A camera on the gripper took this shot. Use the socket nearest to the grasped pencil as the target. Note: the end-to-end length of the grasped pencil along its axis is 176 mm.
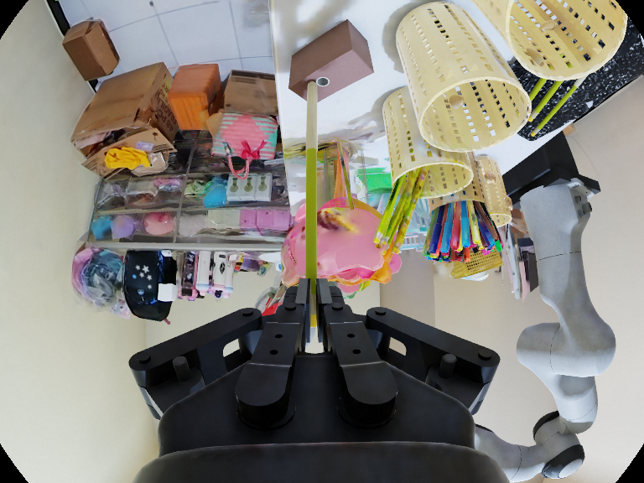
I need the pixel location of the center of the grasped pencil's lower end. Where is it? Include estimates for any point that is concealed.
(312, 83)

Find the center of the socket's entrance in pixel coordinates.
(322, 81)

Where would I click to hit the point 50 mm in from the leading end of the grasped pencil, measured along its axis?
(311, 134)

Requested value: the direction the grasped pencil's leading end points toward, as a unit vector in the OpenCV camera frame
[-0.01, -0.99, 0.17]

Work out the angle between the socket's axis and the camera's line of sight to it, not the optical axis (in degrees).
41.7 deg

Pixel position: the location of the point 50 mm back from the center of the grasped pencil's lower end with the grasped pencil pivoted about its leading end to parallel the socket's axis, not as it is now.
(311, 131)

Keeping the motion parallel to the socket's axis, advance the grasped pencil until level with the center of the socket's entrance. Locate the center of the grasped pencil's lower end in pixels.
(312, 81)

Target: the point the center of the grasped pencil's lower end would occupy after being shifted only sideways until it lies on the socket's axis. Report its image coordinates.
(322, 84)

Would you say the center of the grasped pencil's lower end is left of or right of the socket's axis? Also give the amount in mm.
left, 8 mm

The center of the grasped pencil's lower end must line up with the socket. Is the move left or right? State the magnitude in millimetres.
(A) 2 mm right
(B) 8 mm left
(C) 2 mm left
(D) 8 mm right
D

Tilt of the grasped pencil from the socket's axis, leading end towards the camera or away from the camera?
towards
